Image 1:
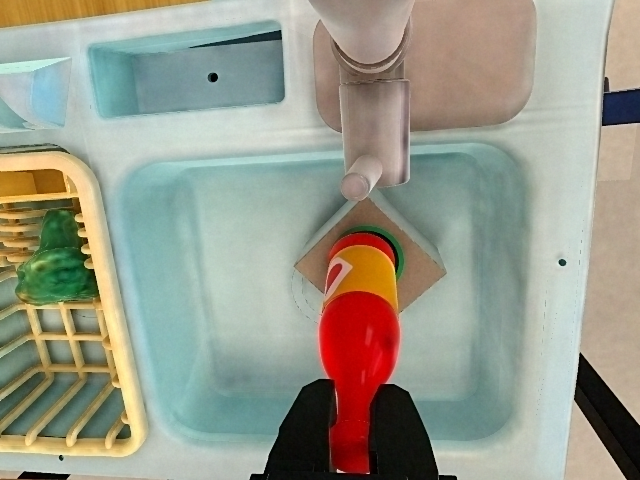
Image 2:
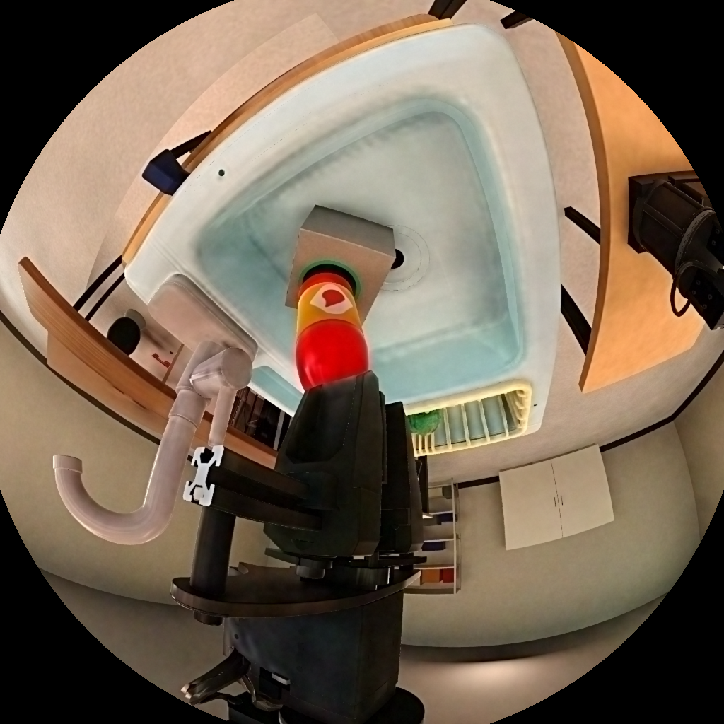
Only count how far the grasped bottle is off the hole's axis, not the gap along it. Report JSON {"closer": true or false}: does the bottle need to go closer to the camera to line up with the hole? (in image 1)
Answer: {"closer": false}
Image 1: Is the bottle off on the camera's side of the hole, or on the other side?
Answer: the camera's side
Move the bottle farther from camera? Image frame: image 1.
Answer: Yes
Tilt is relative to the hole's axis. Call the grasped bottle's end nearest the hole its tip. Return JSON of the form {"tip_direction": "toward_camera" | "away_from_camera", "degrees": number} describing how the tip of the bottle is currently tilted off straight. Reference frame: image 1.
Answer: {"tip_direction": "toward_camera", "degrees": 14}
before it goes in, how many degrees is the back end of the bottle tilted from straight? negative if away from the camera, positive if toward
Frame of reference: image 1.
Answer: -14°
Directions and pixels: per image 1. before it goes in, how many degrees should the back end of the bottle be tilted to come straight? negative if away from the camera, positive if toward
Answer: +14°
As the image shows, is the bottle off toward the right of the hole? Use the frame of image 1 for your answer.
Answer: No
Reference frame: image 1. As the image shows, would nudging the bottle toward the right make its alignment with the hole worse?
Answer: No
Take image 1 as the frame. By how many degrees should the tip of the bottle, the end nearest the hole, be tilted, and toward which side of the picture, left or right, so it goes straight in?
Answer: 2° to the right
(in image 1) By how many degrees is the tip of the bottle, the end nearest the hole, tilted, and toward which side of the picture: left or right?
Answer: 2° to the left
